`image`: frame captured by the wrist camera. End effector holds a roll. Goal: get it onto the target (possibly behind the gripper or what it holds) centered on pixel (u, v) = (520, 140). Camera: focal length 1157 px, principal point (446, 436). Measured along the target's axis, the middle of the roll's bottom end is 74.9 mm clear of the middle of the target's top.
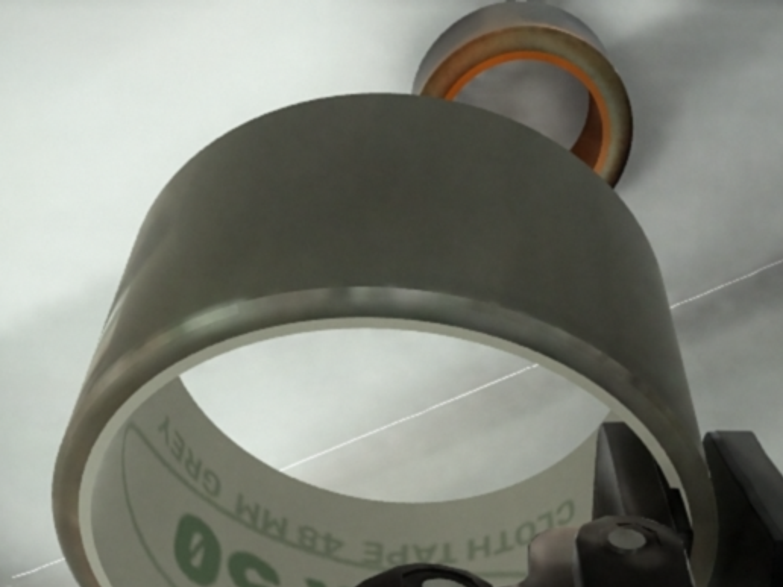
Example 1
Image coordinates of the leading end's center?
(400, 338)
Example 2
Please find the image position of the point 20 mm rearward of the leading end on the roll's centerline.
(396, 420)
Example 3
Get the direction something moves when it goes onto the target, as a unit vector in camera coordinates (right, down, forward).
[-0.02, -0.54, 0.84]
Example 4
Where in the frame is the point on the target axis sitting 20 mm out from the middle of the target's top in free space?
(527, 173)
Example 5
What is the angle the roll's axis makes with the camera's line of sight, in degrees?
37
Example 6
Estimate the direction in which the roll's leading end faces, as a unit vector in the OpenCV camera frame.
[0.00, -0.67, 0.74]
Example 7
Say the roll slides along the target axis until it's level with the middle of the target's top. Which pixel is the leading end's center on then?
(405, 175)
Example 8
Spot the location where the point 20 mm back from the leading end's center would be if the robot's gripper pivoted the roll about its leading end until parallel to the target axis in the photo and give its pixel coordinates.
(398, 402)
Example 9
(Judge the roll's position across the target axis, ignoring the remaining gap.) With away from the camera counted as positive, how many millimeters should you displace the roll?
-5.3 mm
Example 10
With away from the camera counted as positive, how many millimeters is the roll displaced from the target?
5.3 mm
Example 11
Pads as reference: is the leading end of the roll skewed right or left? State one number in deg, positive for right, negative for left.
-1
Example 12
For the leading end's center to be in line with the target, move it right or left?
Right
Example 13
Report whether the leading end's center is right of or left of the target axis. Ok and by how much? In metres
0.0253 m left
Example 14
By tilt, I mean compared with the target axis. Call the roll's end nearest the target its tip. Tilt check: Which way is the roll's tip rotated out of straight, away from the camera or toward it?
The tip is rotated 9° toward the camera.
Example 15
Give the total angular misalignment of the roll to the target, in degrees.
9
